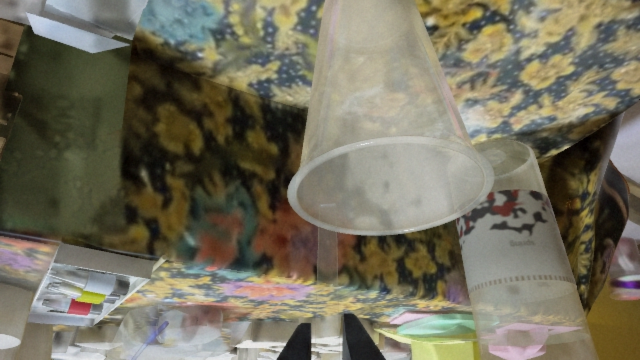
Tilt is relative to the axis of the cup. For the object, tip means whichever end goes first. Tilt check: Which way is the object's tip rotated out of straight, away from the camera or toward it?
The tip is rotated 24.8° away from the camera.
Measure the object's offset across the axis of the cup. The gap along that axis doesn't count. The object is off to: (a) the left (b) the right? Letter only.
a
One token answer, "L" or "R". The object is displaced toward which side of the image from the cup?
L
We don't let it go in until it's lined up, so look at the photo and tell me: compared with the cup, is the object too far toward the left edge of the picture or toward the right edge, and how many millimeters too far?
Toward the left edge, 24.8 mm
